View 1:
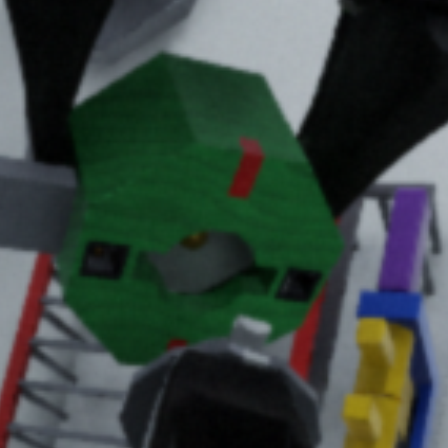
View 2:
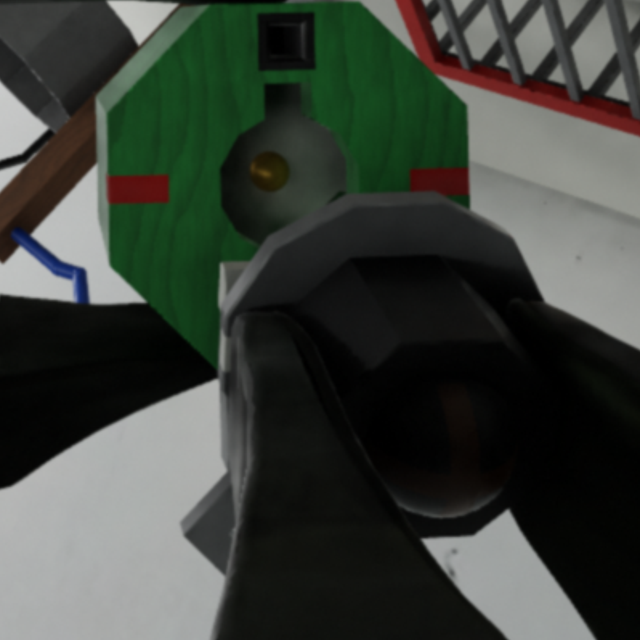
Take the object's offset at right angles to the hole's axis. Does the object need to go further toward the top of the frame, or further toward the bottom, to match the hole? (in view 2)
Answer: Further toward the top
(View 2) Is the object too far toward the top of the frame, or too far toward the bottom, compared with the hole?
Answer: Too far toward the bottom
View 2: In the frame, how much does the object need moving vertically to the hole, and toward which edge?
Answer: 5.7 mm, toward the top edge
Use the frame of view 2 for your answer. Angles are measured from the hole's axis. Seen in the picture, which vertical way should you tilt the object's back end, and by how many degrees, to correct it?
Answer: Up, 18°
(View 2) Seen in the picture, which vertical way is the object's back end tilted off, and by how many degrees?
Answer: Down, 18°
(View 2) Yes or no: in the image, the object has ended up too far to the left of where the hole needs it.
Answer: Yes
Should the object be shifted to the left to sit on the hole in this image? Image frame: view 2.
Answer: No
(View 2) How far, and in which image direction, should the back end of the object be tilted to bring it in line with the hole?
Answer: 2° to the left
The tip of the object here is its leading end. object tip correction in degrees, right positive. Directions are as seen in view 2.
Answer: 2
